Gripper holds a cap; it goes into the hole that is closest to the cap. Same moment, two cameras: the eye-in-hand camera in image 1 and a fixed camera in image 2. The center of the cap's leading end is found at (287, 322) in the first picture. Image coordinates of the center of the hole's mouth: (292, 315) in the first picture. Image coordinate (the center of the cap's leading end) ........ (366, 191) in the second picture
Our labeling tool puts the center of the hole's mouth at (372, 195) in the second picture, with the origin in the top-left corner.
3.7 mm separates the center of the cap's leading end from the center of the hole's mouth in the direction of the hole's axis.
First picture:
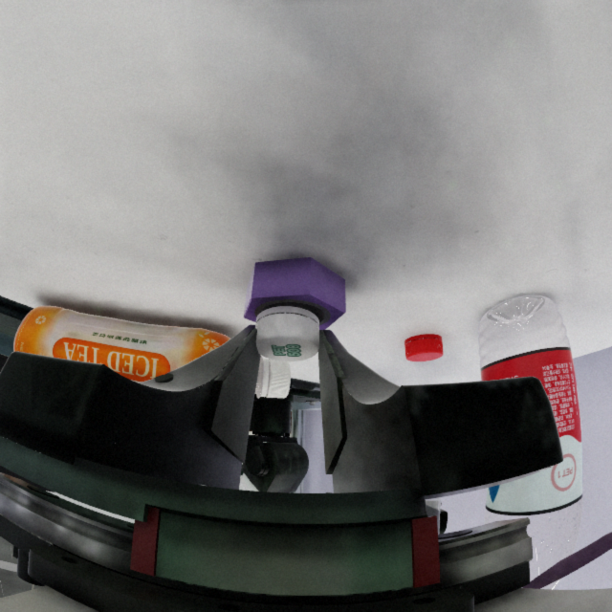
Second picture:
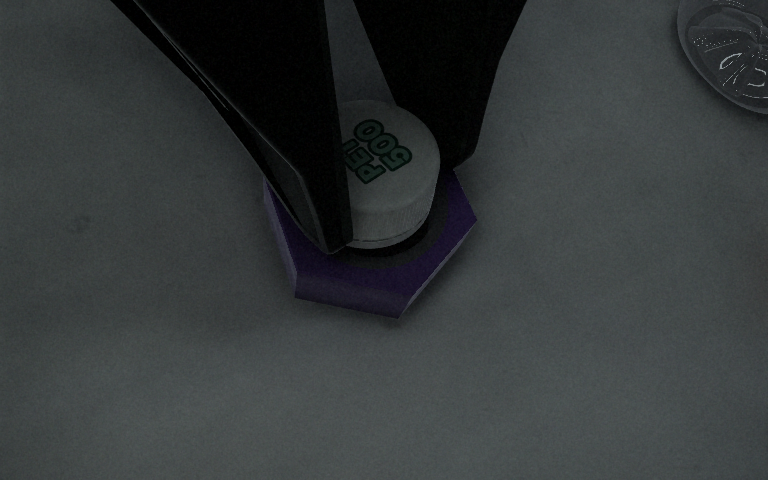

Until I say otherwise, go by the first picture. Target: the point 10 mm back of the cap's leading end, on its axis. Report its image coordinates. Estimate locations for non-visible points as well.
(286, 341)

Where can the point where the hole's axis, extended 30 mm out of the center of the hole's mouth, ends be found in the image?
(289, 377)

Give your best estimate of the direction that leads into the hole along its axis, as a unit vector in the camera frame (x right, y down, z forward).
[0.03, -0.91, 0.41]

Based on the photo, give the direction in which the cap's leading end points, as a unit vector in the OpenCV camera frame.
[0.01, -0.85, 0.52]

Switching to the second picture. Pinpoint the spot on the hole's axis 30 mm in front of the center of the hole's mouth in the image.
(394, 121)

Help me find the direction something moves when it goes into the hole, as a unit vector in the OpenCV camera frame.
[-0.16, 0.40, 0.90]

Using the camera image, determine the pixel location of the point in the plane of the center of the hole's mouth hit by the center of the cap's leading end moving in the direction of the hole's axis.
(363, 199)

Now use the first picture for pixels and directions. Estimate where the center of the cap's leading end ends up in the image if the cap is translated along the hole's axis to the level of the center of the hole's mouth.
(288, 315)

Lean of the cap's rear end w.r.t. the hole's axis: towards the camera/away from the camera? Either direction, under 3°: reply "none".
towards

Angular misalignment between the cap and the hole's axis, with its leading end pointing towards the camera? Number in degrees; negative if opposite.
-8

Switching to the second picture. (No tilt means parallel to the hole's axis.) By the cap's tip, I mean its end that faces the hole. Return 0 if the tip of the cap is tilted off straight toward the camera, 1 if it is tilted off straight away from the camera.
0

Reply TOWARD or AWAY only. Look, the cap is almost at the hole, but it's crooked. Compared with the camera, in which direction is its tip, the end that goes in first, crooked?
TOWARD
